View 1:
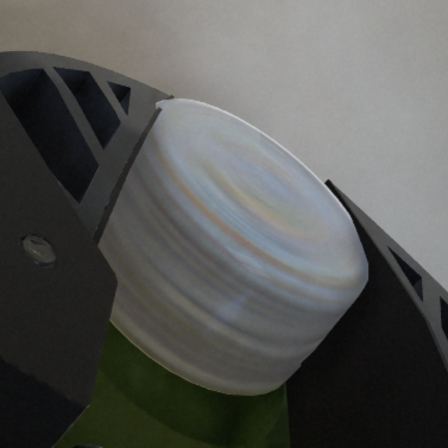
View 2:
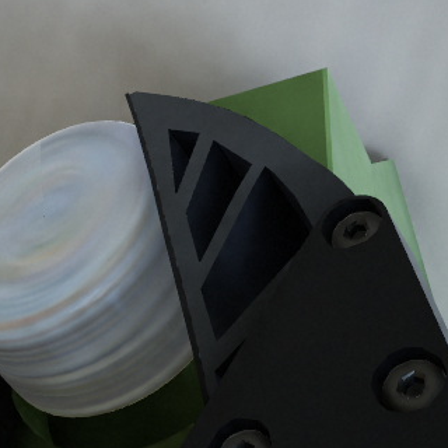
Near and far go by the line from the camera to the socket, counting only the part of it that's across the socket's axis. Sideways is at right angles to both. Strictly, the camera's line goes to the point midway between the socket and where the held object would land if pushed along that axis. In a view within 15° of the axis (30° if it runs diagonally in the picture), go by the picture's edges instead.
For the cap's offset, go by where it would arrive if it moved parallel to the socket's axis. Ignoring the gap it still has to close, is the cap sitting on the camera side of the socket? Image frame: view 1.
No

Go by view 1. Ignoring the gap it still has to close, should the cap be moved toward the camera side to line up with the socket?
Yes

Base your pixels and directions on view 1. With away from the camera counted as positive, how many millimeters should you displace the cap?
-2 mm

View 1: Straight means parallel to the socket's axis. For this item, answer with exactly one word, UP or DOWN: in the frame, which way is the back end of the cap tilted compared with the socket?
UP

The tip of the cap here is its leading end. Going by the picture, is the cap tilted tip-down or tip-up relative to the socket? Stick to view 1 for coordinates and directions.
tip-down

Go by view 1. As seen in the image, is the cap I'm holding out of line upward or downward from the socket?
upward

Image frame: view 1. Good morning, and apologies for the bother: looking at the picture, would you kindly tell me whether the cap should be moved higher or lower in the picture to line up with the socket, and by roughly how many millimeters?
Lower, by 2 mm

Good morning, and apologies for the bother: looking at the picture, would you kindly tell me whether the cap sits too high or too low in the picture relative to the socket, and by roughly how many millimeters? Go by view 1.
Too high, by 2 mm
